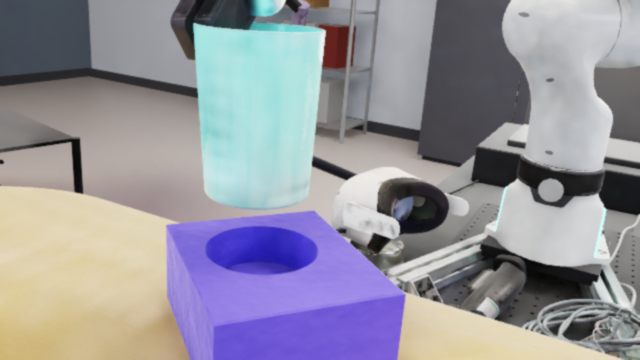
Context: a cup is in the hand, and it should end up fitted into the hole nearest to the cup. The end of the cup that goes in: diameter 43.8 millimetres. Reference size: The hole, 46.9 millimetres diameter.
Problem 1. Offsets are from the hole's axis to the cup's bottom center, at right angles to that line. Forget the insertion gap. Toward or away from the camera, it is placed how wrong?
Too far away from the camera
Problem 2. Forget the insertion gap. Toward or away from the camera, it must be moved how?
Toward the camera
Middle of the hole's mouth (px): (262, 248)
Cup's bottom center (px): (257, 191)
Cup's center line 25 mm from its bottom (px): (259, 131)
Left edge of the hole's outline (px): (205, 246)
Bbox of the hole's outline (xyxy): [204, 226, 318, 274]
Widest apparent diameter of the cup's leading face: 104 px
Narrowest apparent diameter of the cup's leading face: 35 px
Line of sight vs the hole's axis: 65°
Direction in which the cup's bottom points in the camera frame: [-0.07, 0.95, 0.32]
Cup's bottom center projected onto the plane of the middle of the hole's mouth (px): (254, 245)
